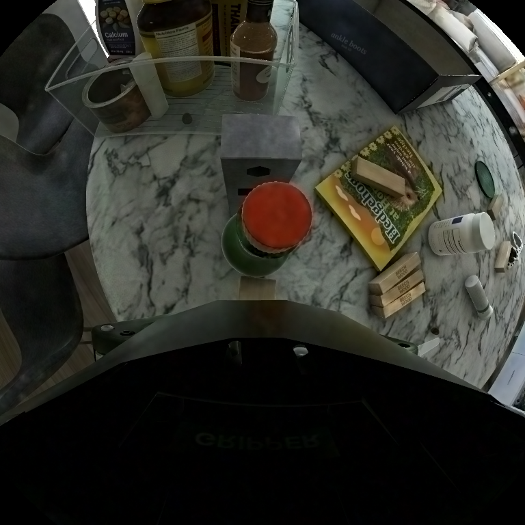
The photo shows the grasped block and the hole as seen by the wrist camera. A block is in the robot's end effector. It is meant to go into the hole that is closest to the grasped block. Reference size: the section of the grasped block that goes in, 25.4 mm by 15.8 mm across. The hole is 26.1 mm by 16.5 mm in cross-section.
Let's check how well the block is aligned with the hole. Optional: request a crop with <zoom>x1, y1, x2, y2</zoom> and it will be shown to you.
<zoom>170, 150, 340, 320</zoom>
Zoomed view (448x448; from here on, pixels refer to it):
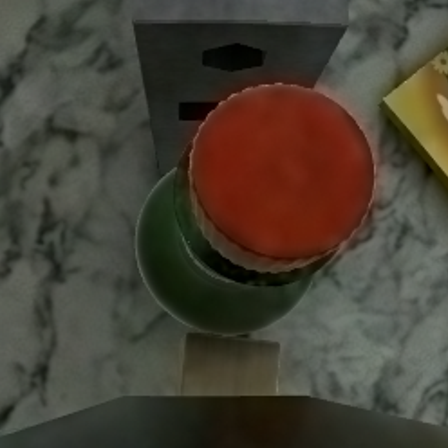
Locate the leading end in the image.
(229, 339)
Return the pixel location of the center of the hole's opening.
(223, 111)
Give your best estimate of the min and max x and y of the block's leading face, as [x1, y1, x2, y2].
[179, 330, 282, 347]
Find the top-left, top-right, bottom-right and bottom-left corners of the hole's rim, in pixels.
(177, 102), (272, 102), (264, 120), (178, 120)
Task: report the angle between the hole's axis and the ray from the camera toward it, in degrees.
71 degrees
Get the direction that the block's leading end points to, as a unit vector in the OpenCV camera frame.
[0.08, -0.98, 0.21]
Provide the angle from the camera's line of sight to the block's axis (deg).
82 degrees
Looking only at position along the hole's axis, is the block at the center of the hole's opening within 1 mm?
no
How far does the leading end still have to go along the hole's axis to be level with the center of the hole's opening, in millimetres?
65.3 mm
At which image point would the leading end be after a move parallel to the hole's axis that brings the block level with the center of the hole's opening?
(223, 106)
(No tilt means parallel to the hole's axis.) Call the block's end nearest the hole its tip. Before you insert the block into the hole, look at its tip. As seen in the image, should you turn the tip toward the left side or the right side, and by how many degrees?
The left side, 6 degrees
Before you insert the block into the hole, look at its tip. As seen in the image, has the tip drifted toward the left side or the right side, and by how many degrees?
The right side, 6 degrees
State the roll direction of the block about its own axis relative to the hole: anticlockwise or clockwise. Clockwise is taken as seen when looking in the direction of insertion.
clockwise
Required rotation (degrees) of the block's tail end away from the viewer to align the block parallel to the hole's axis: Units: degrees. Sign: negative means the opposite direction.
10
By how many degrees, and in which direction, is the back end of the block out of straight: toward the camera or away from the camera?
10°, toward the camera
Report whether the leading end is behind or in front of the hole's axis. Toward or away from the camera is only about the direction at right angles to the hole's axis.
in front
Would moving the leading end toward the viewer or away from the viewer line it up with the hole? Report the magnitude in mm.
away, 4.6 mm
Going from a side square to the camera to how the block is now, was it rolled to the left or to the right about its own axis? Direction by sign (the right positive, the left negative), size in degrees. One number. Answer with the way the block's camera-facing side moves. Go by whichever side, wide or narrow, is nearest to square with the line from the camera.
11
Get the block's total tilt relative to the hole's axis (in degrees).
12 degrees
